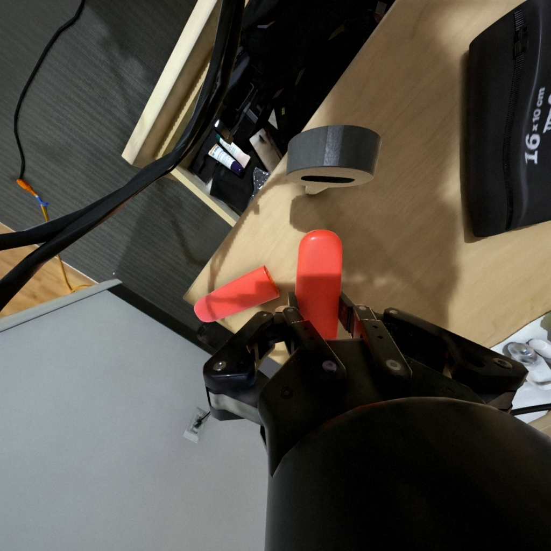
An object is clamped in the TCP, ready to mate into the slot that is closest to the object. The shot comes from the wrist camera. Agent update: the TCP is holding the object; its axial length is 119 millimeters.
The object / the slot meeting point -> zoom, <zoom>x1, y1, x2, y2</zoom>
<zoom>200, 120, 430, 350</zoom>
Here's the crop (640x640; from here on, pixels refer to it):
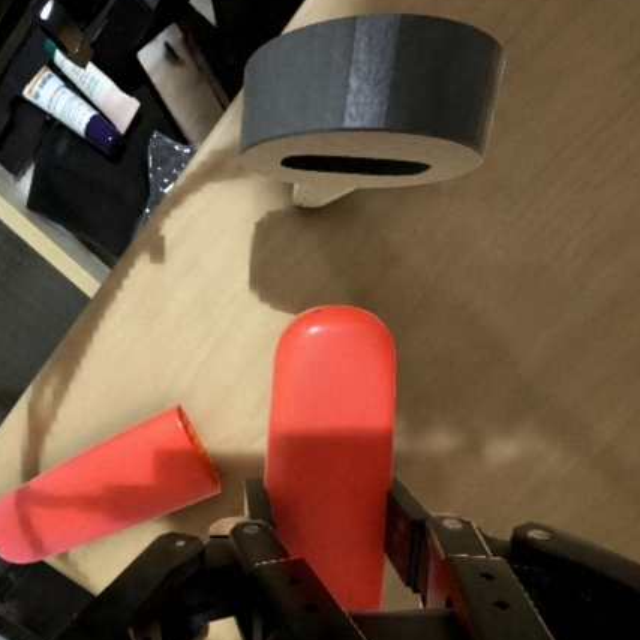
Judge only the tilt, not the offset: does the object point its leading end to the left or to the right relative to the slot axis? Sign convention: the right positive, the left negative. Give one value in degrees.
-5
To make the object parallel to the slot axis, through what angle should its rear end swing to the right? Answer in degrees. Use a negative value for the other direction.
-5
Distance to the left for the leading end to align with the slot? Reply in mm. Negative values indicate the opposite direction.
0.5
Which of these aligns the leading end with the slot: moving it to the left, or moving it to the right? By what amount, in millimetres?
0.5 mm left
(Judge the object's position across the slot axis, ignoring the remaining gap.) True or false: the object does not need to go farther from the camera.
True
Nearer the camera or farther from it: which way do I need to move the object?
Nearer the camera.
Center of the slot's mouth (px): (353, 166)
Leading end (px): (335, 305)
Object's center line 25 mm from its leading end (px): (330, 388)
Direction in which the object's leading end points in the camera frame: [-0.01, -0.96, -0.29]
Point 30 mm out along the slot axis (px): (335, 291)
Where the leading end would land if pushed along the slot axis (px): (353, 176)
